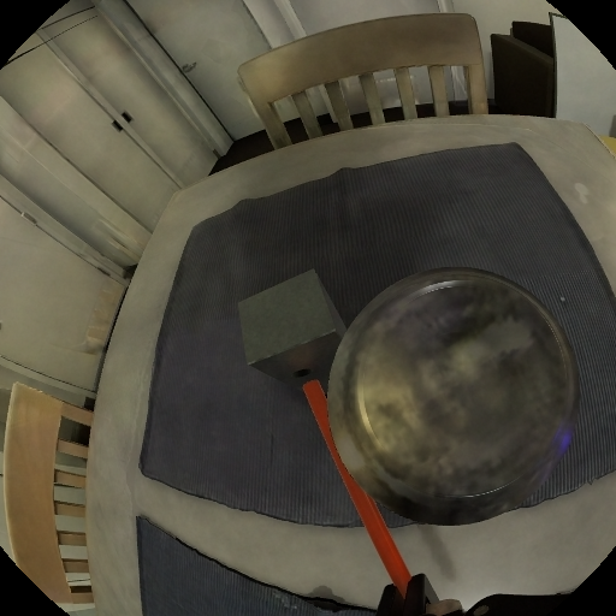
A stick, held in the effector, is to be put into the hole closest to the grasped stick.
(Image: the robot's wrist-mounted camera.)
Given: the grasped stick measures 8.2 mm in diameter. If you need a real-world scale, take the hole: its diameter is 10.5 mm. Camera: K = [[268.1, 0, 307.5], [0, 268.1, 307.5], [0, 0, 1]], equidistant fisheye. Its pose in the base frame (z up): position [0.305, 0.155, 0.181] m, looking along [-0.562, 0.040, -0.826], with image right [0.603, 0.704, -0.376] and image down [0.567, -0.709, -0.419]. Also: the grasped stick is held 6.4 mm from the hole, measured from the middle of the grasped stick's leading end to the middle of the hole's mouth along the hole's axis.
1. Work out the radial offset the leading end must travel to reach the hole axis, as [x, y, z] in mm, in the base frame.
[-1.0, -2.1, 0.9]
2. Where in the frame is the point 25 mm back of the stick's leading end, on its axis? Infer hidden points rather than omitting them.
[331, 431]
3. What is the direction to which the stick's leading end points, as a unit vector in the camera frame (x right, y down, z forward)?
[-0.37, -0.74, 0.57]
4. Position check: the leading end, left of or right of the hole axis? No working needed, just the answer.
Right
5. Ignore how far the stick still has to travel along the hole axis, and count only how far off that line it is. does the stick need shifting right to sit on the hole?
no
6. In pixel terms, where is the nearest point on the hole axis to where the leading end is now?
[305, 385]
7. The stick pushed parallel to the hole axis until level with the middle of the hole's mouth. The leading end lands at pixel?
[307, 371]
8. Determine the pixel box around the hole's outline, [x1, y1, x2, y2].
[291, 368, 312, 377]
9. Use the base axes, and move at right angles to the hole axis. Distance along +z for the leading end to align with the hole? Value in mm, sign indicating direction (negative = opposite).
+0.9
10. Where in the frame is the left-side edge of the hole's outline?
[291, 375]
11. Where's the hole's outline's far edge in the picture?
[303, 376]
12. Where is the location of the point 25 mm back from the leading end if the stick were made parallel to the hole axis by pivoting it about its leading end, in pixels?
[324, 433]
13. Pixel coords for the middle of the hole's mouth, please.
[302, 373]
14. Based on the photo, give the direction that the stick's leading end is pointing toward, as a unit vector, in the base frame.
[-0.96, 0.29, -0.02]
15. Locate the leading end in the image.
[310, 383]
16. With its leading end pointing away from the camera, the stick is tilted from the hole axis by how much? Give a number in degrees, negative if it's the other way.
+4
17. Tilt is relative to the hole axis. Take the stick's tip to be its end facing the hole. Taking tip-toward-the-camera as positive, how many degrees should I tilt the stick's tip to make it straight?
4 degrees
